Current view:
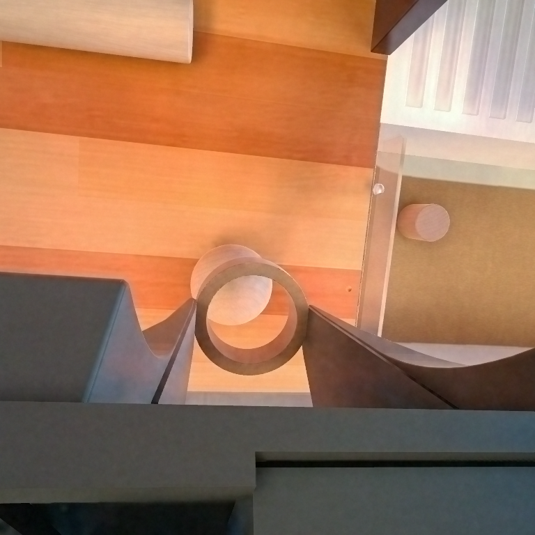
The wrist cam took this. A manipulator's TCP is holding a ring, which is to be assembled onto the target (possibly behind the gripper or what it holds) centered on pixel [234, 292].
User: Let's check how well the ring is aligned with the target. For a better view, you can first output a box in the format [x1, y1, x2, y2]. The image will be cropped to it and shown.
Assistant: [170, 200, 330, 360]
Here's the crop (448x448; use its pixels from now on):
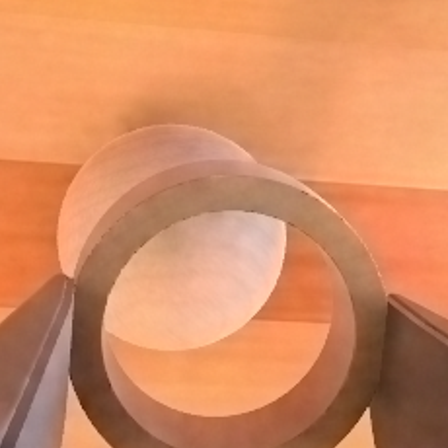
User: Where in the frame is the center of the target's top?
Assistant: (179, 259)
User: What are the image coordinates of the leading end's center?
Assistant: (219, 305)
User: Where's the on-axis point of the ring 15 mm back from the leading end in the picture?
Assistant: (230, 335)
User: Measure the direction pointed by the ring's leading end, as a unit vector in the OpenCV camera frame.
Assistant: [-0.13, -0.15, 0.98]
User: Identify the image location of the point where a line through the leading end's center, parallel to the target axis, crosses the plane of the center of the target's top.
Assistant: (202, 261)
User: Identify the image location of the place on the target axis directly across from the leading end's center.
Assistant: (192, 304)
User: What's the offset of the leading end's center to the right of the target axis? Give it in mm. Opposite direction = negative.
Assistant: 3.7
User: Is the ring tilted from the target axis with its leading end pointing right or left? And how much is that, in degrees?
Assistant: right, 1 degree
